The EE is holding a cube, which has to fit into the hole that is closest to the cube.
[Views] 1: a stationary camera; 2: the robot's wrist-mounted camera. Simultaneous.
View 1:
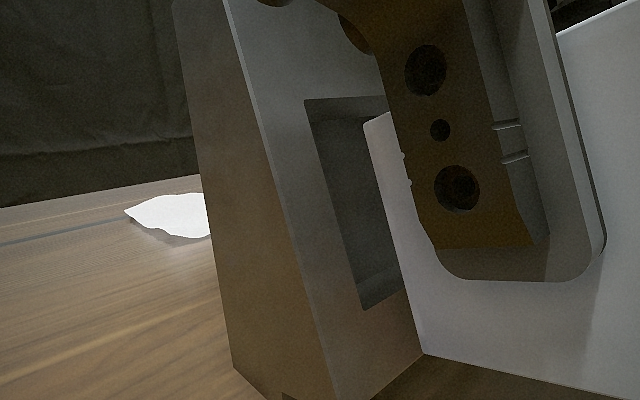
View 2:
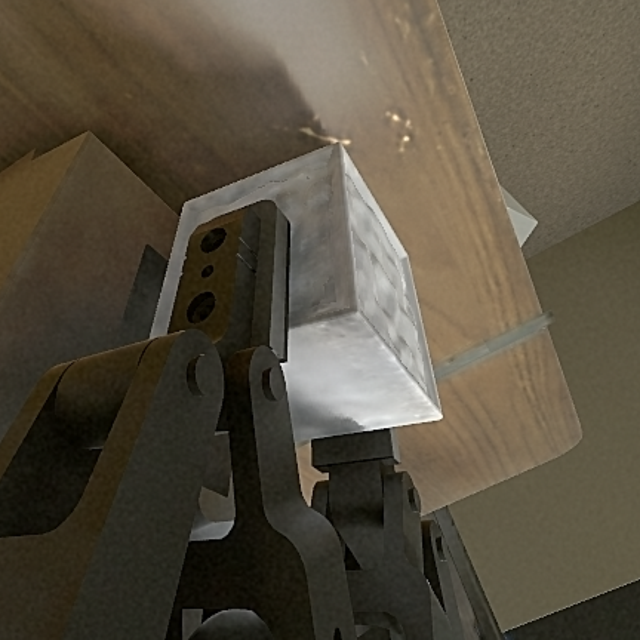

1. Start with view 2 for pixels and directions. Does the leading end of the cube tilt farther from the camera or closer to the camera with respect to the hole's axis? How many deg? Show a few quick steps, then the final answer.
If it were straight, the cube would be seen about 56° from end-on
It's seen about 57° from end-on
Its rear end leans 57 - 56 = 1° farther from the camera, so its leading end points closer to the camera
So: closer, 1 degree
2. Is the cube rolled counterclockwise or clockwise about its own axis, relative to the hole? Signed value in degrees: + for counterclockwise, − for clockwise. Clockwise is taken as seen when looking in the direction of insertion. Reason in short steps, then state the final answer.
Across its leading end, its midline runs from (208, 412) to (231, 252)
Matched to the hole, that would run from (208, 413) to (231, 251)
So it's rolled about 1° clockwise
So: -1
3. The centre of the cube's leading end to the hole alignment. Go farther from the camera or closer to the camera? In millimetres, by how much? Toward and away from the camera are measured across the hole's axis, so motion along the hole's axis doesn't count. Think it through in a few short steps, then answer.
View 2: leading end at (221, 321), hole at (186, 366)
View 1: leading end at (457, 210), hole at (404, 183)
Let g be the gap along the axis, d the offset away from view 2's camera, and s the offset downward in view 2
s ≈ -9.9 mm
In view 2 it looks 11.7 mm out along the axis: 0.78 g + 0.62 d + 0.03 s = 11.7
In view 1 it looks 11.1 mm out along the axis: 0.79 g - 0.51 d - 0.35 s = 11.1
Solving: g = 12.2 mm, d = 4.0 mm
So: closer, 4.0 mm
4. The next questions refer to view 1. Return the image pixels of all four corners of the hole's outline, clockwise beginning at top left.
(302, 99), (433, 92), (476, 243), (363, 312)
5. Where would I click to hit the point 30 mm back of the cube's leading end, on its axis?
(596, 189)
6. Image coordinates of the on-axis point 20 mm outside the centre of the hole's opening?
(469, 166)
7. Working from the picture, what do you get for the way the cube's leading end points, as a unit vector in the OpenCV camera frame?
[-0.59, 0.16, 0.79]
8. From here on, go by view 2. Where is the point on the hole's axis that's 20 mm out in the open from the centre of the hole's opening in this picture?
(243, 353)
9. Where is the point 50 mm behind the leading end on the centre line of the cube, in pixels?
(383, 278)
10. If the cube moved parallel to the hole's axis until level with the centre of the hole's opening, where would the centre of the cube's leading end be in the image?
(188, 330)
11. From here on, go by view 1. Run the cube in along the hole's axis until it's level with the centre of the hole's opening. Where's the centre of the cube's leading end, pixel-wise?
(418, 217)
